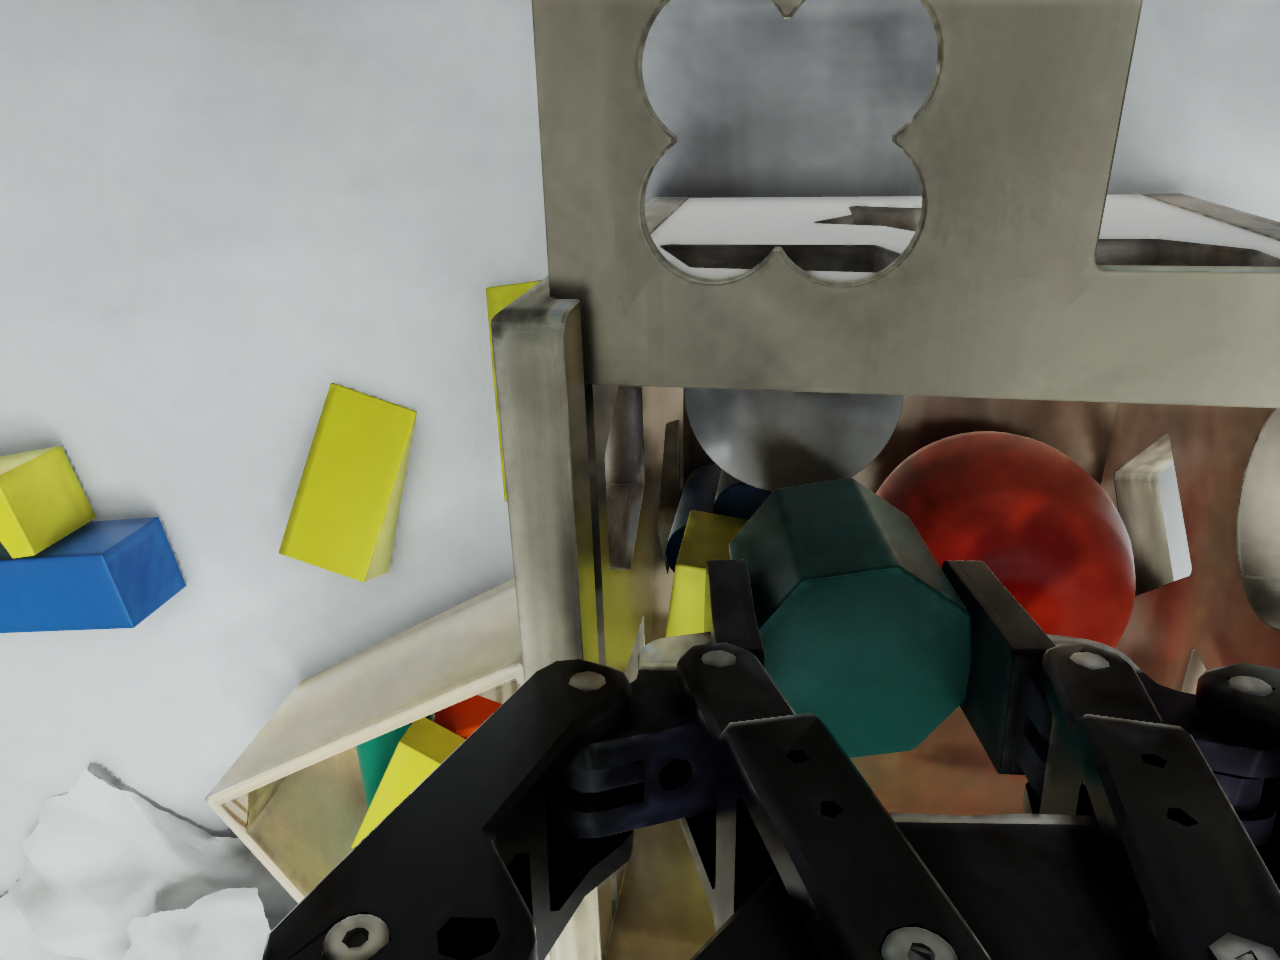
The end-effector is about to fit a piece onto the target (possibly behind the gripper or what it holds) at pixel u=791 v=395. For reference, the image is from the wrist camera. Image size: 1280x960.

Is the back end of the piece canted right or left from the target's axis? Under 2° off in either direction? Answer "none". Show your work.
Leading end at (821, 562)
30 mm back along its center line: (847, 637)
If it were straight, that would be at (824, 642)
The difference has a component of 23.6 px right
At about 5.62 px/mm, that's 23.6 / 5.62 = 4.2 mm
Its back end leans asin(4.2 / 30) = 8° that way, so its leading end points left
Answer: Right
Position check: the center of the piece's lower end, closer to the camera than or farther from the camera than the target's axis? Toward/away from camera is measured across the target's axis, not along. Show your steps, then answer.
Leading end at (821, 562), target at (791, 395)
Gap along the axis ≈ 31.5 mm
Pushed straight on, it lands at (820, 500)
Its miss has a component of 105.0 px farther from the camera
Scale that way ≈ 3.87 px/mm
Offset = 105.0 / 3.87 = 27.1 mm
Answer: Farther
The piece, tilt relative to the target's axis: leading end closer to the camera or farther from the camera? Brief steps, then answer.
Leading end at (821, 562)
30 mm back along its center line: (847, 637)
If it were straight, that would be at (824, 642)
The difference has a component of 5.5 px closer to the camera
At about 4.63 px/mm, that's 5.5 / 4.63 = 1.2 mm
Its back end leans asin(1.2 / 30) = 2° that way, so its leading end points farther from the camera
Answer: Farther
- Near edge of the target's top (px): (791, 285)
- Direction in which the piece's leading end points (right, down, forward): [0.03, -0.36, 0.93]
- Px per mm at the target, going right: 4.3
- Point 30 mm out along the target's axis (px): (789, 441)
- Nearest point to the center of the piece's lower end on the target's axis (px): (788, 444)
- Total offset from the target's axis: 28.0 mm
